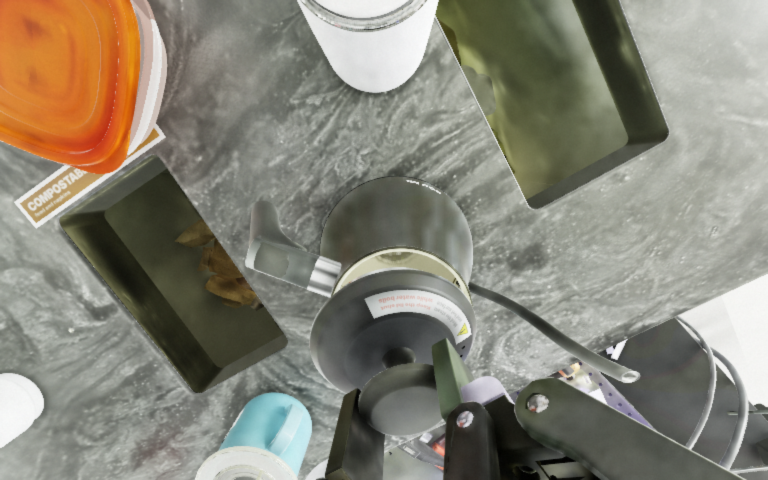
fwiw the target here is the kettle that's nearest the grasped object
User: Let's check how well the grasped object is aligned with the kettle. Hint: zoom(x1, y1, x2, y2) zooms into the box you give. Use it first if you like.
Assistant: zoom(280, 170, 560, 450)
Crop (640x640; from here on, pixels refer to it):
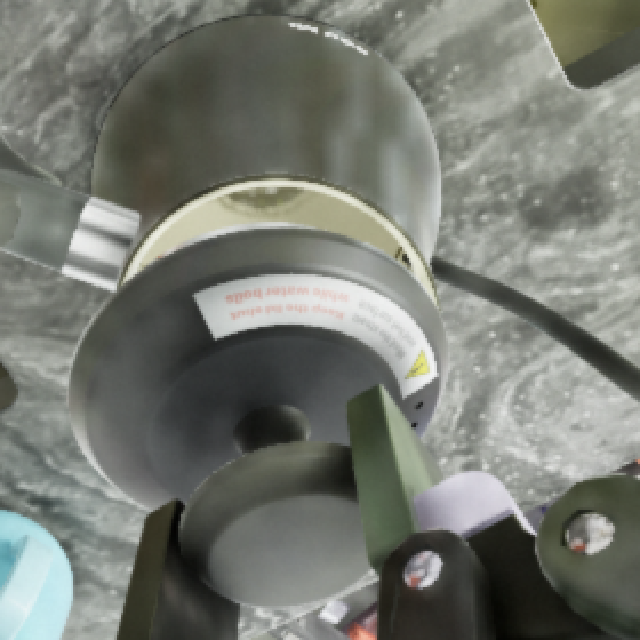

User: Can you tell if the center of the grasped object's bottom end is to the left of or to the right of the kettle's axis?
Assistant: Left

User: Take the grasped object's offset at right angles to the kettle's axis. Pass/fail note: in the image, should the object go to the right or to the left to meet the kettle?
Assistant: To the right

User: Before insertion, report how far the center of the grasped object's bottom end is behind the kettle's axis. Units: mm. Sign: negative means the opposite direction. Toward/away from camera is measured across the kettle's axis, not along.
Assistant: -3.7

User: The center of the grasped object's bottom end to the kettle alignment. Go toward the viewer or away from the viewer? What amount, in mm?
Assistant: 3.7 mm away

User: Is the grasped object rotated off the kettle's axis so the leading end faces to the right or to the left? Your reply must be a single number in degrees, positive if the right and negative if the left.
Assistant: -7.6

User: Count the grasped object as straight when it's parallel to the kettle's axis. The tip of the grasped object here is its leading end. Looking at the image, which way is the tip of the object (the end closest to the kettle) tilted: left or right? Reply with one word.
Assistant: left

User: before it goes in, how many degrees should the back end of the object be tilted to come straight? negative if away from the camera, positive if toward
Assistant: +16.1°

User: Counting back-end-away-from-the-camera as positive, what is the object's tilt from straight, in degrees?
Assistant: 16.1 degrees
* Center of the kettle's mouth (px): (275, 336)
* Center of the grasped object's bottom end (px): (254, 350)
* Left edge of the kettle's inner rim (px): (121, 341)
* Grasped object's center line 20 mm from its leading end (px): (269, 421)
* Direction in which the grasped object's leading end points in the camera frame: [-0.13, -0.46, 0.88]
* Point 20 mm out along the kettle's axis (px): (278, 378)
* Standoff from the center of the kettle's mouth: 14.1 mm
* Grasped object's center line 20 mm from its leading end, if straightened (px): (254, 399)
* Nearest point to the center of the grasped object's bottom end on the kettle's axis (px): (278, 365)
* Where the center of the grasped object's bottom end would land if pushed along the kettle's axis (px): (254, 323)
